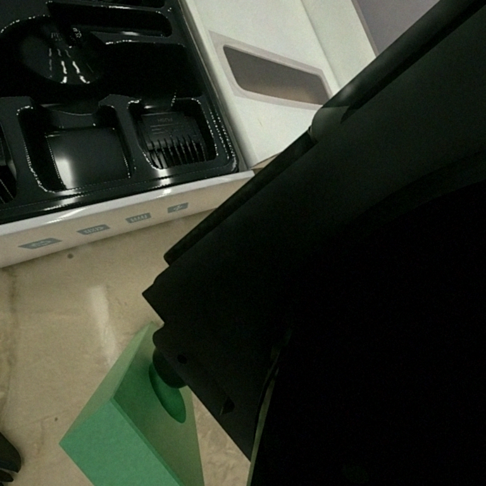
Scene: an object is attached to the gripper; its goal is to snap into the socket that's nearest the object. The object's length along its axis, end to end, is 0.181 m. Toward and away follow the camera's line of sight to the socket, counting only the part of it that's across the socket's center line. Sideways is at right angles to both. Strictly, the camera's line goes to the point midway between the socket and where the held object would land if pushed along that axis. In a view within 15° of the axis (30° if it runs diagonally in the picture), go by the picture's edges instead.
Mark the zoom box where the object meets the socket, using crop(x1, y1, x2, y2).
crop(80, 280, 240, 440)
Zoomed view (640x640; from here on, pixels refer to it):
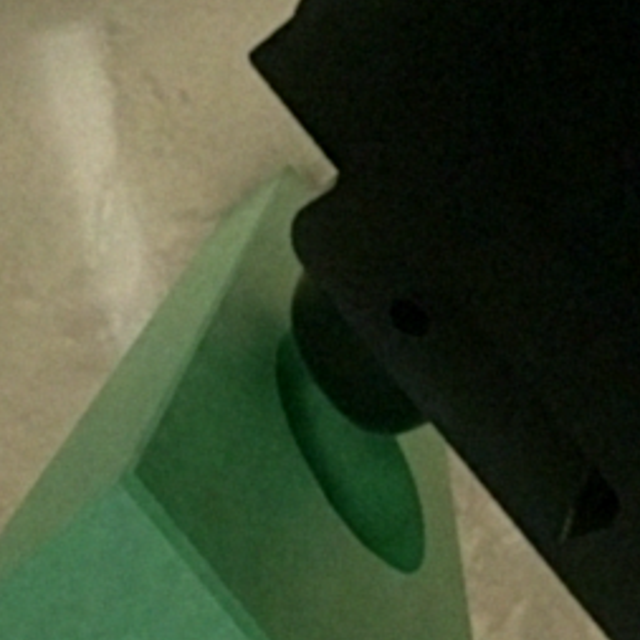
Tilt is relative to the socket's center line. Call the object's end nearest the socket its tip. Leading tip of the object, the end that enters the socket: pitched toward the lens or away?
Away
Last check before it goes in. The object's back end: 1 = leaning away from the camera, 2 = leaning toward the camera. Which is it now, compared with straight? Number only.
2
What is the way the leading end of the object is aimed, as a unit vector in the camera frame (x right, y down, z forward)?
[-0.76, 0.59, -0.28]
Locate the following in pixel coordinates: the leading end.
[330, 365]
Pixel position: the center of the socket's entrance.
[352, 439]
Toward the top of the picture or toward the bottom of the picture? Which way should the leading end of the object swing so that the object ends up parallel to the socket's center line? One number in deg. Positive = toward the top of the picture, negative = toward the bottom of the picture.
0
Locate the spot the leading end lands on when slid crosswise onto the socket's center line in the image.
[366, 426]
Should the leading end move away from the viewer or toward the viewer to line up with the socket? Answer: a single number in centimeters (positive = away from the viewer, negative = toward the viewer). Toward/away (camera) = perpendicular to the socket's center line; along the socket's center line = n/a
-0.1
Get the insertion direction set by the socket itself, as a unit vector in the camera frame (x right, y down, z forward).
[-0.74, 0.56, -0.36]
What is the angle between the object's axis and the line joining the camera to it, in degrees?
70
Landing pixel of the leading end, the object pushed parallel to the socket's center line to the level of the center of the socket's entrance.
[316, 378]
